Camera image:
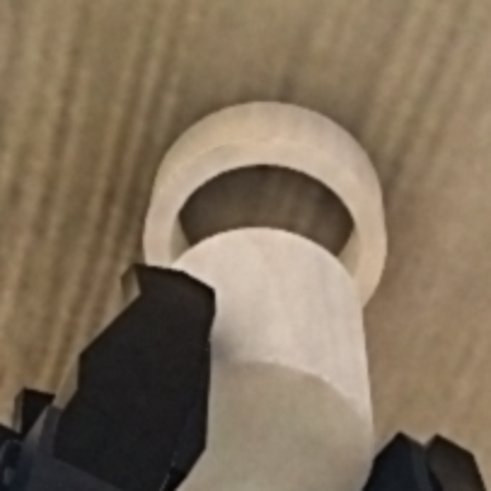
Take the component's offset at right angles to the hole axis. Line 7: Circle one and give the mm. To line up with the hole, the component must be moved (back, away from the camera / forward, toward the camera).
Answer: Back, away from the camera, 9 mm
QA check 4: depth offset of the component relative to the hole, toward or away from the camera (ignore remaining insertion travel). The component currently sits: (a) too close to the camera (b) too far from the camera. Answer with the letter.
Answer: a
